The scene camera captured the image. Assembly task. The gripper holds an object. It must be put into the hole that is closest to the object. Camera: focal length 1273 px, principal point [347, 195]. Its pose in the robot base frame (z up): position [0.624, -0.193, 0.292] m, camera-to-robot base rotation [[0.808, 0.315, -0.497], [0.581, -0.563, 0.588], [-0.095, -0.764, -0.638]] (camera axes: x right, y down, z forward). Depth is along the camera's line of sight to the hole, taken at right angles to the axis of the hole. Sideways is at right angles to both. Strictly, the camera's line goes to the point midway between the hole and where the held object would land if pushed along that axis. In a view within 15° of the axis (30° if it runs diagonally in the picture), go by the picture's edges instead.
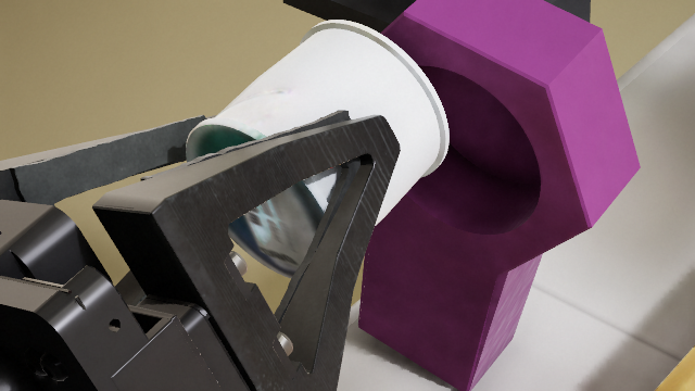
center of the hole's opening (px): [452, 153]
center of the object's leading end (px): [373, 99]
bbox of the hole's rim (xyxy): [370, 65, 540, 234]
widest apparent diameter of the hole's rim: 200 px
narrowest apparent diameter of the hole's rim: 131 px
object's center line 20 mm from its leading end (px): [325, 143]
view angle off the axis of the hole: 49 degrees
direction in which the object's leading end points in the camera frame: [0.62, -0.60, 0.51]
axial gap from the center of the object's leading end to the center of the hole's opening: 4 mm
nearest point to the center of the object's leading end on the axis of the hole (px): [445, 160]
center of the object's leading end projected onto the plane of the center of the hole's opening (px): [381, 92]
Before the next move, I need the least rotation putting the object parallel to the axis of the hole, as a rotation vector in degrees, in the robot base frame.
[-4, 0, 3]
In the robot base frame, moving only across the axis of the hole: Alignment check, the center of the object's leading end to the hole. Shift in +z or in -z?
-z
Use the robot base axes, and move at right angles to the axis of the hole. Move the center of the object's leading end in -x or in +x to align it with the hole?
+x
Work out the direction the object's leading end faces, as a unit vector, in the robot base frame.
[0.06, 1.00, 0.07]
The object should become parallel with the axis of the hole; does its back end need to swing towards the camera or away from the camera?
towards
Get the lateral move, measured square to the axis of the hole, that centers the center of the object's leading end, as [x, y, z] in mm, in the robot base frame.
[21.4, 0.0, -12.2]
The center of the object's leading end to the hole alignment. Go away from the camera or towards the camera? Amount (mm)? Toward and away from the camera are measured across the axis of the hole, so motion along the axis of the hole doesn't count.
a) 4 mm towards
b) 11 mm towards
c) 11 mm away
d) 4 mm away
a
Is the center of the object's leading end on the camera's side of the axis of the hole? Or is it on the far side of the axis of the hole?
far side
